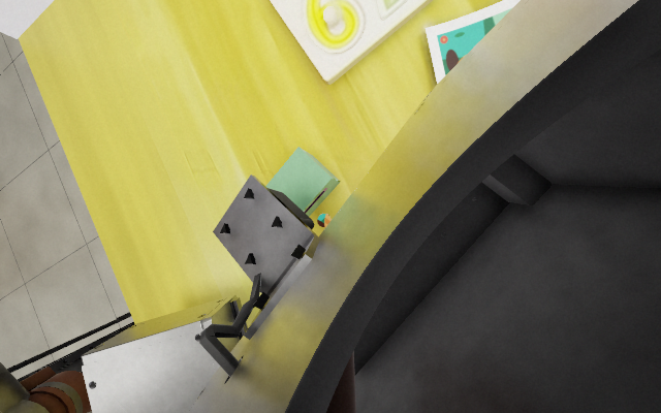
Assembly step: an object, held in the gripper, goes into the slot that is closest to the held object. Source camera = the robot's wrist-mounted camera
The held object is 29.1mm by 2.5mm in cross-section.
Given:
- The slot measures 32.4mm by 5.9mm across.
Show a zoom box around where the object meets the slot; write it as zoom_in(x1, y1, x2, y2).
zoom_in(250, 140, 360, 250)
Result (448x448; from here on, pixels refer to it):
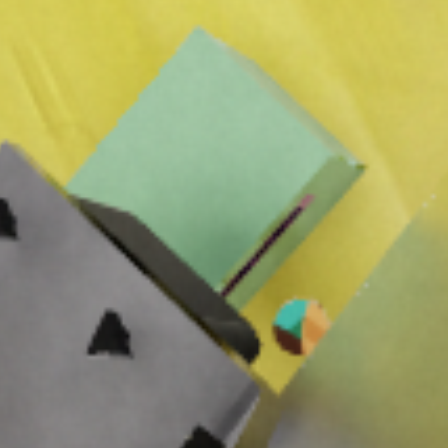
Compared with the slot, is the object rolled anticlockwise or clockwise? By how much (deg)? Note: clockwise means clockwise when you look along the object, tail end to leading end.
0°
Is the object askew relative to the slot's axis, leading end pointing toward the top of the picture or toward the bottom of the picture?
down
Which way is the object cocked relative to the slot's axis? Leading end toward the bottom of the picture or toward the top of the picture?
down
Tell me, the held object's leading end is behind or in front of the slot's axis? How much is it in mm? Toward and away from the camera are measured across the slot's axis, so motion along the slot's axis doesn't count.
Hard to tell from this view: probably between 18 mm in front and 2 mm in front. A closer look or another angle would help.
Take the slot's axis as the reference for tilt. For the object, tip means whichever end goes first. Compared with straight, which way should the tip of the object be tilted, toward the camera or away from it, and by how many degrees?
Away from the camera, 7°
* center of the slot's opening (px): (242, 273)
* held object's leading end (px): (279, 310)
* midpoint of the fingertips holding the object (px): (397, 401)
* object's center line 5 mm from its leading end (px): (302, 327)
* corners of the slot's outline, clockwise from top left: (296, 206), (304, 207), (191, 335), (179, 339)
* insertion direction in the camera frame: [-0.71, -0.69, 0.14]
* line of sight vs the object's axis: 89°
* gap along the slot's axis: 10 mm
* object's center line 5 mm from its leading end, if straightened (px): (299, 330)
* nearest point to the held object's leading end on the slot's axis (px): (282, 313)
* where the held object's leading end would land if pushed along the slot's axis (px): (238, 269)
